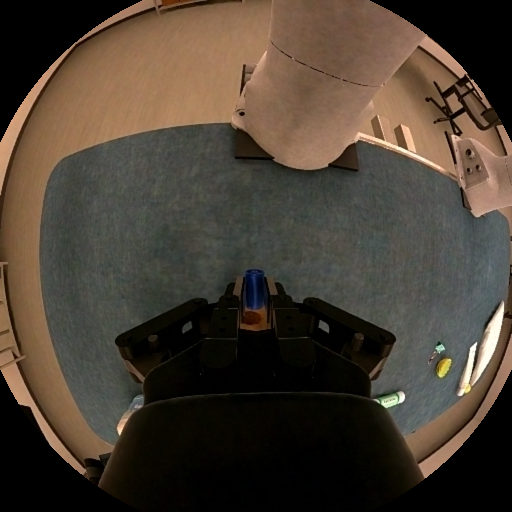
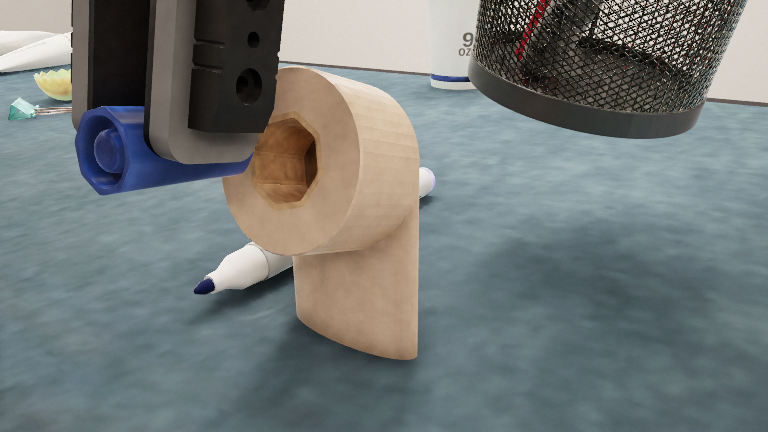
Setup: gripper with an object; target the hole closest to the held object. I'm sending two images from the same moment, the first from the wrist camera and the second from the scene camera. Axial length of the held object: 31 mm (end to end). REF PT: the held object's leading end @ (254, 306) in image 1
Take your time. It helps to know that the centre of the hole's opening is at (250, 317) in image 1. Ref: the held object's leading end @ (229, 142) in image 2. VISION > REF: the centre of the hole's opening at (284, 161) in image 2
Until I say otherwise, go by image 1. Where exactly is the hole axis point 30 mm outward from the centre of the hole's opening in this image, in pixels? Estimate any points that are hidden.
(251, 289)

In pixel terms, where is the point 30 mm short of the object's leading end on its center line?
(254, 272)

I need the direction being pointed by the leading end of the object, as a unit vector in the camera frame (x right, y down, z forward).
[0.00, 0.98, 0.19]

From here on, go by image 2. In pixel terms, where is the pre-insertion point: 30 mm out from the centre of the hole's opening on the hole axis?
(180, 151)

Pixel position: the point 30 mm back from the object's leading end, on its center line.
(106, 151)

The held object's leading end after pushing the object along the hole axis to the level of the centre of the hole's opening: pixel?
(276, 147)

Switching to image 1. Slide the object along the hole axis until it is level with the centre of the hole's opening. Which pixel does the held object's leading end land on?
(253, 319)

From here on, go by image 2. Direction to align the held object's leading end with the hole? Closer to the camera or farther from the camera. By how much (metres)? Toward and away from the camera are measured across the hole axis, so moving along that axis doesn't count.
Closer, 0.0029 m

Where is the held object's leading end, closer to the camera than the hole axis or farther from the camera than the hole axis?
Farther

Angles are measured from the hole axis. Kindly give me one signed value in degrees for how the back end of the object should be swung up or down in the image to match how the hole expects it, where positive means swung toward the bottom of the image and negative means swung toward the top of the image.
-8°

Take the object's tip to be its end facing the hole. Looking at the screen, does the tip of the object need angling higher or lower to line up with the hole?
Lower

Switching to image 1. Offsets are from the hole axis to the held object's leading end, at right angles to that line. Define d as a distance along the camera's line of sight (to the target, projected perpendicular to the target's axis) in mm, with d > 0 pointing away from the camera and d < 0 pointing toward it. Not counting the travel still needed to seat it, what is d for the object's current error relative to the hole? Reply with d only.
-2.7
